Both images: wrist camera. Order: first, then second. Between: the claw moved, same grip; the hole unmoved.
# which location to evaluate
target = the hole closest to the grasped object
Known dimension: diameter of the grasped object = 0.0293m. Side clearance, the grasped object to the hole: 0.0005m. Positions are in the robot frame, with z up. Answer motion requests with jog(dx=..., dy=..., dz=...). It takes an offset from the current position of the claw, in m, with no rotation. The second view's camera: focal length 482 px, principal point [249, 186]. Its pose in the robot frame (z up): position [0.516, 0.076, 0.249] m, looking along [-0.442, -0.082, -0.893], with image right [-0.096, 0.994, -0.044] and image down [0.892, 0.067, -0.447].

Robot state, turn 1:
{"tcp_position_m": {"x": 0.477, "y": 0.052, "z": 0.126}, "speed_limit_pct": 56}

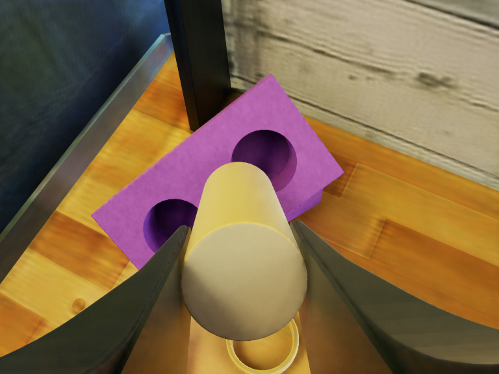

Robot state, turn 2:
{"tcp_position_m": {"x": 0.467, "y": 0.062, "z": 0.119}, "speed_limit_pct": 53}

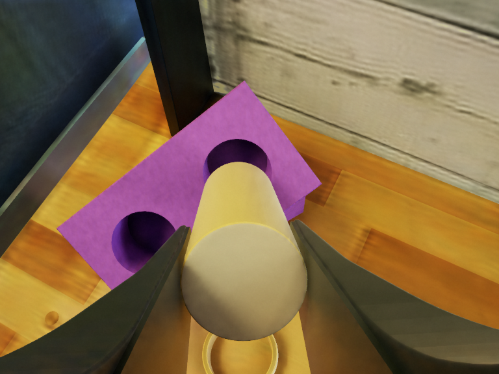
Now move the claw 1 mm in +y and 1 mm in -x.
jog(dx=-0.001, dy=0.001, dz=0.000)
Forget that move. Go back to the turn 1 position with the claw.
jog(dx=0.010, dy=-0.010, dz=0.007)
